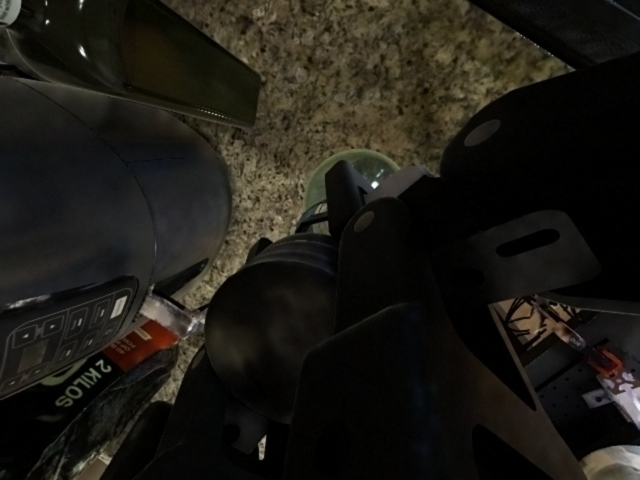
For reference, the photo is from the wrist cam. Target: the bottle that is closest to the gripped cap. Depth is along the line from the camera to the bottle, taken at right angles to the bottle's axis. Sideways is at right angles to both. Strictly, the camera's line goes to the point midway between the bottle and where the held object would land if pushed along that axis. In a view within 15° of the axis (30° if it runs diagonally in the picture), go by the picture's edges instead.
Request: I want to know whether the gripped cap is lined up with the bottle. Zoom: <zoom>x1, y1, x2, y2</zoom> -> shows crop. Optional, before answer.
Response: <zoom>240, 180, 450, 390</zoom>
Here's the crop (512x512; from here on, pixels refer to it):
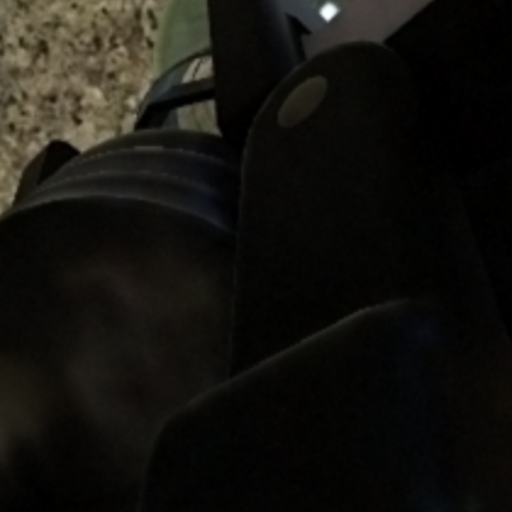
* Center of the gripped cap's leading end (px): (181, 289)
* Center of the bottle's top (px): (204, 178)
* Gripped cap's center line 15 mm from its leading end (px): (131, 392)
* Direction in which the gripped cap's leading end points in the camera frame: [0.20, -0.27, 0.94]
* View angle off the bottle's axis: 21 degrees
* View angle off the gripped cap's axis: 30 degrees
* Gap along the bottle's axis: 33 mm
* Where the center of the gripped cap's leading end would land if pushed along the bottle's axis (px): (237, 179)
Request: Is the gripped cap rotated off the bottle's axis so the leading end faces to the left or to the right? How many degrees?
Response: Left, 1 degree
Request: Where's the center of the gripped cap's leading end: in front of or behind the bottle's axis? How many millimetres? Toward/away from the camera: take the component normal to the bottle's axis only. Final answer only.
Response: In front, 2 mm
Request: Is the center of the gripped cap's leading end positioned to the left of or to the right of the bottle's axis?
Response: Right
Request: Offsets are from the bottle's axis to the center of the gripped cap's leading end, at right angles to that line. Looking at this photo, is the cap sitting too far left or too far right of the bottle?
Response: It's sitting too far right.
